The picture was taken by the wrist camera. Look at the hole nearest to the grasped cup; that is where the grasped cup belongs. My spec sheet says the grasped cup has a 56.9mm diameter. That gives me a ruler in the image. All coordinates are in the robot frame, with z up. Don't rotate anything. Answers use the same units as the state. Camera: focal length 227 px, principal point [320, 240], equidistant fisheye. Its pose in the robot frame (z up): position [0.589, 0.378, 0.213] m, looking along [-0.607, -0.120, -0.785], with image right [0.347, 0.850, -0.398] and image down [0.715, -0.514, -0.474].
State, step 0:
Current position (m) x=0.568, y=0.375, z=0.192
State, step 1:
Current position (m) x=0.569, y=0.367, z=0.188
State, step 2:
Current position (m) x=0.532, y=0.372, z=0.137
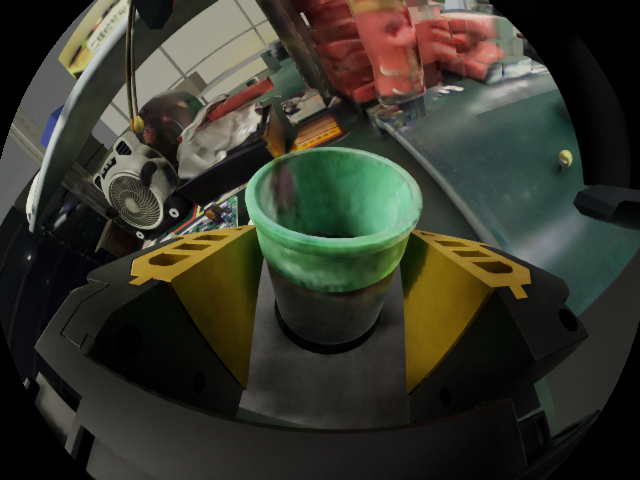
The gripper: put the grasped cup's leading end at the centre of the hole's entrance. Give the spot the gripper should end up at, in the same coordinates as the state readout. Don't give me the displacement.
x=0.535, y=0.370, z=0.137
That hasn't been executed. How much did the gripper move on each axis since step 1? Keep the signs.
x=-0.037, y=0.005, z=-0.051
